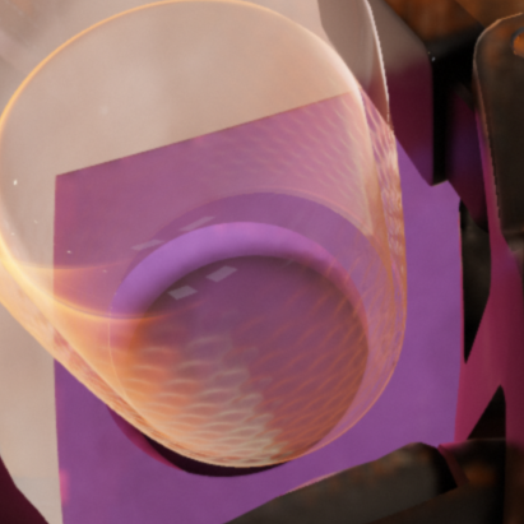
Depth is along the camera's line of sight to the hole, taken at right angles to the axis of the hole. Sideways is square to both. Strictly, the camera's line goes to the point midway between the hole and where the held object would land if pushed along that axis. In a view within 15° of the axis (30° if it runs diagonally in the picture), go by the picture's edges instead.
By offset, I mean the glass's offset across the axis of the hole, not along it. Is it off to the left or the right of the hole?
right
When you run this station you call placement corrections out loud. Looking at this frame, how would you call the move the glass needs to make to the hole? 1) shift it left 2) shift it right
1
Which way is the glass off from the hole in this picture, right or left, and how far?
Right, 8.4 mm
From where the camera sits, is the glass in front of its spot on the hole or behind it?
in front
